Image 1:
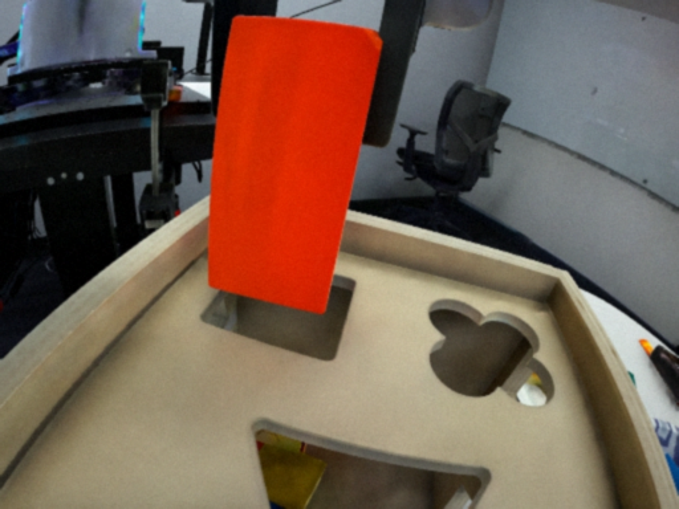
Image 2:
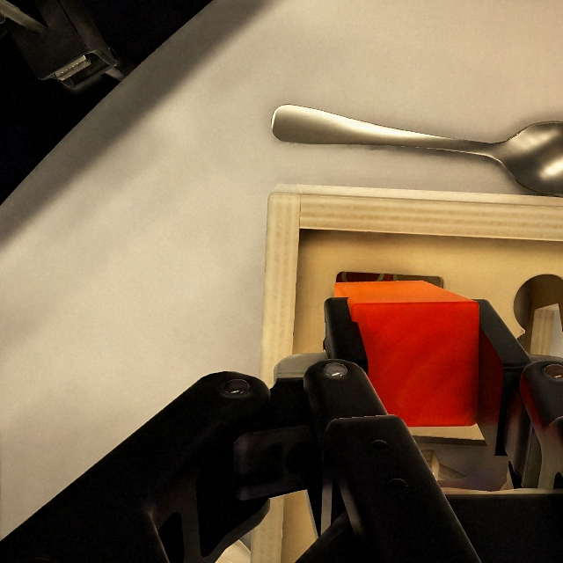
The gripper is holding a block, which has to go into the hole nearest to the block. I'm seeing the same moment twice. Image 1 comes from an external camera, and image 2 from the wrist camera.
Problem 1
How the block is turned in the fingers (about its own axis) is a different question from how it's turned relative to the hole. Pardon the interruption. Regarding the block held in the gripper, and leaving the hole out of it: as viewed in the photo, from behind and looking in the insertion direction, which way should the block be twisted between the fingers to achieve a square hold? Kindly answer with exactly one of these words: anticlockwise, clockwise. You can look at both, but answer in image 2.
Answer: clockwise
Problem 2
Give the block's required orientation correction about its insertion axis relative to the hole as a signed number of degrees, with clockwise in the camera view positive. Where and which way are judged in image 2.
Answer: 5°
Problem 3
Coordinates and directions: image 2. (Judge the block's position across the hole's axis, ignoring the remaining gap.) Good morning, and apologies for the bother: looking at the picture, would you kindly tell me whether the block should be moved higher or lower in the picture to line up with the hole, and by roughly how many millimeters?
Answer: Lower, by 1.6 mm
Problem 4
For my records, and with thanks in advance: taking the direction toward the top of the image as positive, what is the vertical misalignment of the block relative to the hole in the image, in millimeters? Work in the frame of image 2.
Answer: +1.6 mm
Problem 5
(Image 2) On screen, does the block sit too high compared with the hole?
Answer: Yes
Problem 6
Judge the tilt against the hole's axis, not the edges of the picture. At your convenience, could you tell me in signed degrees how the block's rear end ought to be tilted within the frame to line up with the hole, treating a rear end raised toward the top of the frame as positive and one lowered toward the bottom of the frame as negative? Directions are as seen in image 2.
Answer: -5°
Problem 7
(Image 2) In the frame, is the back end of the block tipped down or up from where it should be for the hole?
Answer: up
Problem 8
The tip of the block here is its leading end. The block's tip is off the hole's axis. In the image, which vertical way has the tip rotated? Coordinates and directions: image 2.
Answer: Down
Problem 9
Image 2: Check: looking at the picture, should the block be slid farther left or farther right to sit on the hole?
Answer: Farther right
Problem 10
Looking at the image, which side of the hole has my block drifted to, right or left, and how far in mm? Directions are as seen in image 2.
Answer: Left, 2.9 mm
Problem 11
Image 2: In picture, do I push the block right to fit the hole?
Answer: Yes
